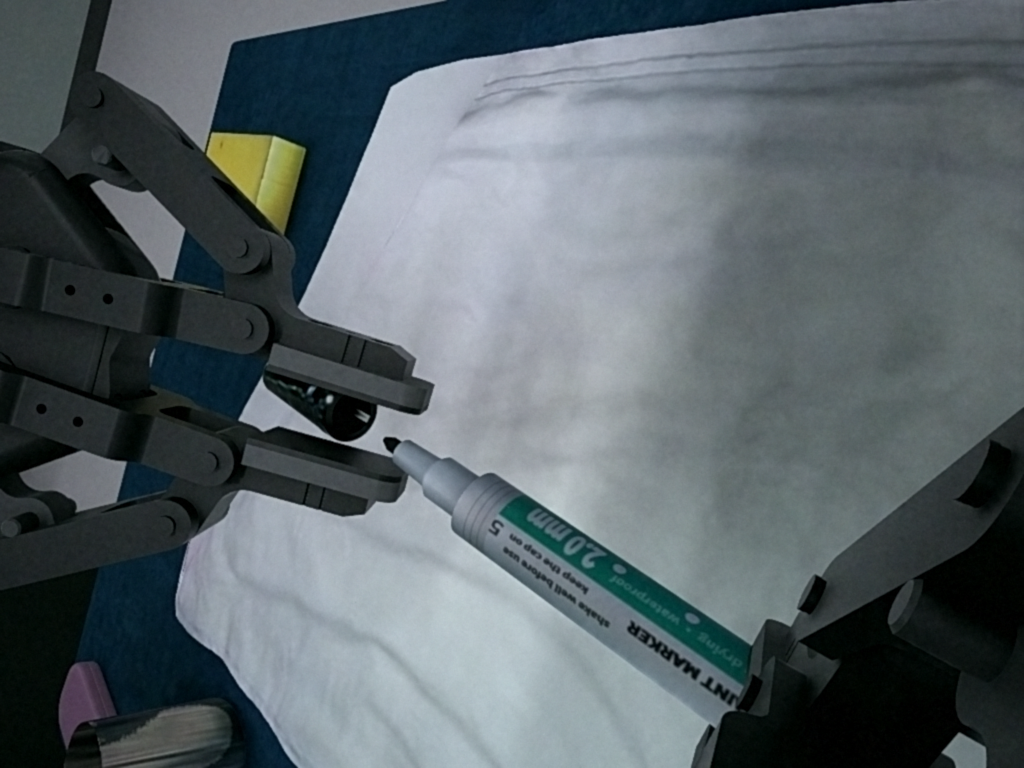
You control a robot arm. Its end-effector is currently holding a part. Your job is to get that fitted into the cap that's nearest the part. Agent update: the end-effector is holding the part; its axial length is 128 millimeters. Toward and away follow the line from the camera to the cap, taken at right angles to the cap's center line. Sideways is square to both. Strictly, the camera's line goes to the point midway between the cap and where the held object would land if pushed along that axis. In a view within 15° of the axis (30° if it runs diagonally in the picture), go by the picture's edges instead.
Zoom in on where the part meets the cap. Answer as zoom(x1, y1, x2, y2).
zoom(270, 320, 470, 520)
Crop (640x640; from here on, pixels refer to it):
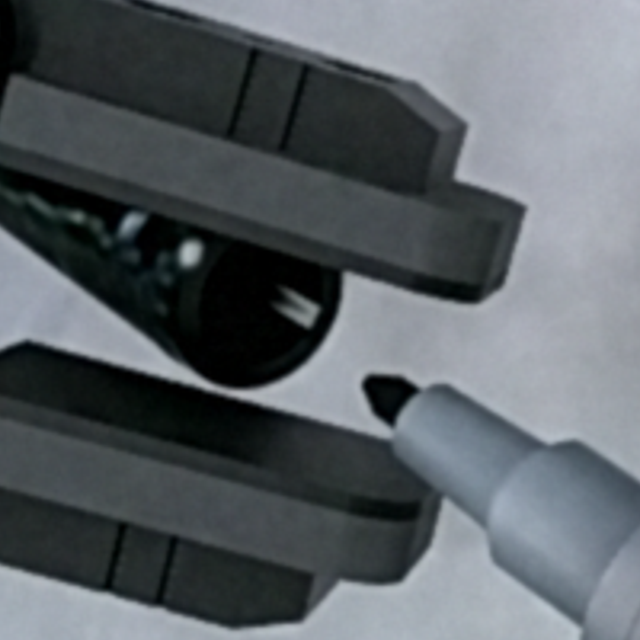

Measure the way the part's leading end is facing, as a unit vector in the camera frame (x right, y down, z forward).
[-0.75, -0.44, 0.50]

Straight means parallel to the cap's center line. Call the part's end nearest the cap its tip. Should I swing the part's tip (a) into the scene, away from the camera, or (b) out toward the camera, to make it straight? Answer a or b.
a

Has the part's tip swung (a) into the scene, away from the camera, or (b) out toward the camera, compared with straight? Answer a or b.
b

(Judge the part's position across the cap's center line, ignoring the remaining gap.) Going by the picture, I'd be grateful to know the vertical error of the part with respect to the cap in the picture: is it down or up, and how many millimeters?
Down, 2 mm

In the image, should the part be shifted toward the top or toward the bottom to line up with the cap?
Toward the top

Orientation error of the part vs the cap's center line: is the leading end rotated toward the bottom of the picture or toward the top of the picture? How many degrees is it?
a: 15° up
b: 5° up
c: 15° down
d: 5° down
b

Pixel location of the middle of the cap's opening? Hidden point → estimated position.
(261, 298)

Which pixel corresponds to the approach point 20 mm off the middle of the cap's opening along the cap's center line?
(393, 370)

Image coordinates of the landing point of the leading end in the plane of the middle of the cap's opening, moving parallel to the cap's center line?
(250, 315)

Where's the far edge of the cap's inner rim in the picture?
(311, 325)

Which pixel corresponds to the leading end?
(367, 381)
